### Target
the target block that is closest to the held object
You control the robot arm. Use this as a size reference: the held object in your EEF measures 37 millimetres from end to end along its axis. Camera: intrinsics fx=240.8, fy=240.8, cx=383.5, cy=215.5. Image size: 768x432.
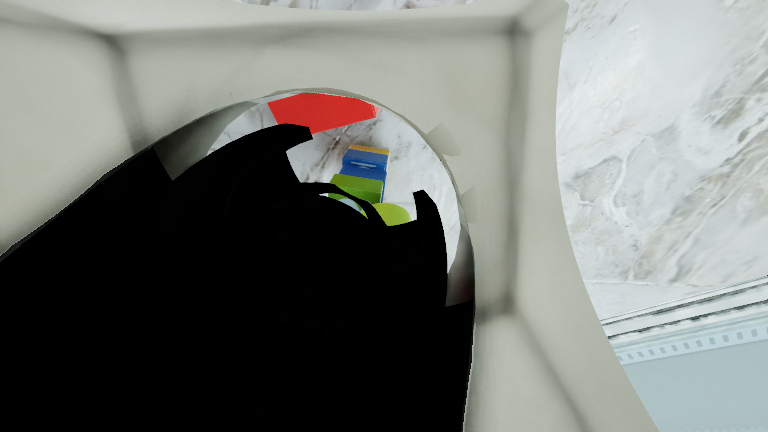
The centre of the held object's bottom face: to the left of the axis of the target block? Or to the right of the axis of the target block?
right
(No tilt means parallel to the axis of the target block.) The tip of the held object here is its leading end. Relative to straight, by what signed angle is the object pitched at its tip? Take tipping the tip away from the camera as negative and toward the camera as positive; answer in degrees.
+11°
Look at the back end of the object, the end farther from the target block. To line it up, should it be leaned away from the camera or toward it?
Toward it
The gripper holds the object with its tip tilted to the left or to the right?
The tip is tilted to the left.
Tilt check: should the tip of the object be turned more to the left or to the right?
right
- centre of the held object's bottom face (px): (385, 220)
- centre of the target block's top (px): (353, 210)
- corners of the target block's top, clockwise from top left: (326, 184), (380, 192), (376, 233), (328, 226)
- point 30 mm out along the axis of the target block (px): (339, 248)
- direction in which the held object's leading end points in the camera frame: [0.03, -0.76, 0.65]
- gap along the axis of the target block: 5.4 mm
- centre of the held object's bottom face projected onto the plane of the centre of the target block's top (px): (385, 214)
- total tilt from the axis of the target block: 13°
